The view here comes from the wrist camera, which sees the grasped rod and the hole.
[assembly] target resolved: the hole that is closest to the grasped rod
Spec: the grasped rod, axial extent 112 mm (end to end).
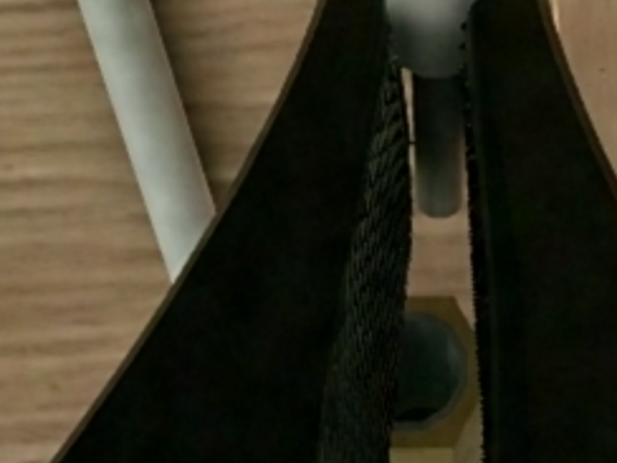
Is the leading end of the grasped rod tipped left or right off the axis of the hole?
Left
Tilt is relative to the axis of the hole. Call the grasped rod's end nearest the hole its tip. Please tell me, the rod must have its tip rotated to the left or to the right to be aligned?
To the right.
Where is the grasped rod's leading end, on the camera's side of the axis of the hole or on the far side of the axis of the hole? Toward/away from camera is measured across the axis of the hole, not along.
Far side
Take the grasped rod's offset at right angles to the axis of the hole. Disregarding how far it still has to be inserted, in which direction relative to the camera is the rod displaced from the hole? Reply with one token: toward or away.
away
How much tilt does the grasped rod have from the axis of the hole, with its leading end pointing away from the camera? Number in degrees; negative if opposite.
-9.5
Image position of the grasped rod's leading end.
[439, 199]
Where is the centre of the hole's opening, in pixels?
[410, 369]
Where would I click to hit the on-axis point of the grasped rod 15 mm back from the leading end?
[438, 97]
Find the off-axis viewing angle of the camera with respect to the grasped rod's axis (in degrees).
35.2
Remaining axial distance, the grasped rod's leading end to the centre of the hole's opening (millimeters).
18 mm
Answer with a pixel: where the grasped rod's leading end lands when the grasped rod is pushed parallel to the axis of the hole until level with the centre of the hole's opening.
[444, 273]
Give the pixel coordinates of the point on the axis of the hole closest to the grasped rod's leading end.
[401, 303]
